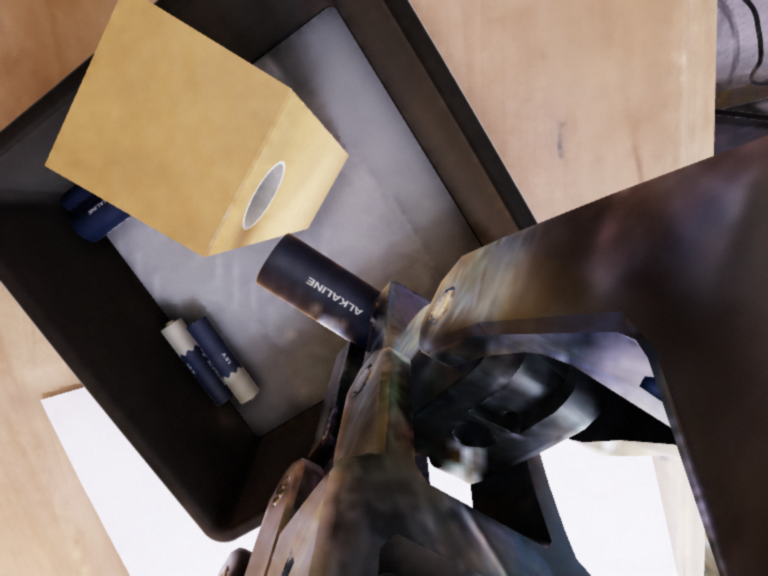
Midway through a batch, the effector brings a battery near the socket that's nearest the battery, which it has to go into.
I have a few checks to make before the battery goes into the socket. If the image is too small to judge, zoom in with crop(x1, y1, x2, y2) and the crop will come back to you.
crop(70, 100, 390, 420)
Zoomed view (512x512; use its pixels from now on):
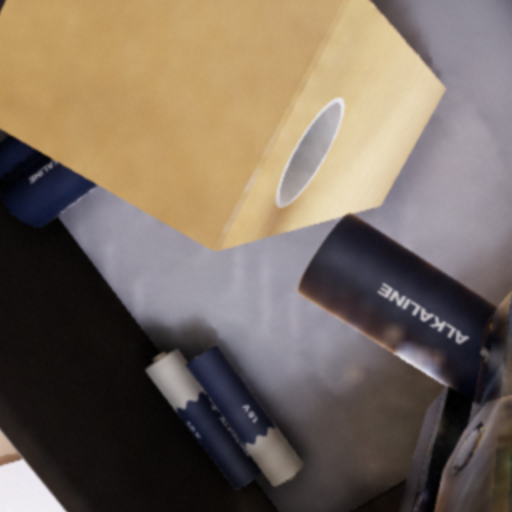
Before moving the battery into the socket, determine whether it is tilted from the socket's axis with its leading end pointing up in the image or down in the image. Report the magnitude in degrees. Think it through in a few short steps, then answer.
Leading end at (323, 251)
20 mm back along its center line: (438, 325)
If it were straight, that would be at (441, 320)
The difference has a component of 5.5 px down in the image
At about 6.75 px/mm, that's 5.5 / 6.75 = 0.8 mm
Its rear end leans asin(0.8 / 20) = 2° that way, so its leading end points up in the image
Final answer: Up, 2°
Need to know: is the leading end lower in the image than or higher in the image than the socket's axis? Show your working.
Leading end at (323, 251), socket at (311, 153)
Gap along the axis ≈ 8.4 mm
Pushed straight in, it lands at (272, 222)
Its miss has a component of 79.0 px down in the image
Scale that way ≈ 6.92 px/mm
Offset = 79.0 / 6.92 = 11.4 mm
Final answer: Lower
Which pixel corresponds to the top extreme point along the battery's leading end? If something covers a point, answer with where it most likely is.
(349, 211)
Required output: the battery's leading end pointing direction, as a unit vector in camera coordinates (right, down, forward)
[-0.84, -0.54, -0.11]
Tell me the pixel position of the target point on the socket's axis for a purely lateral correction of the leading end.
(362, 183)
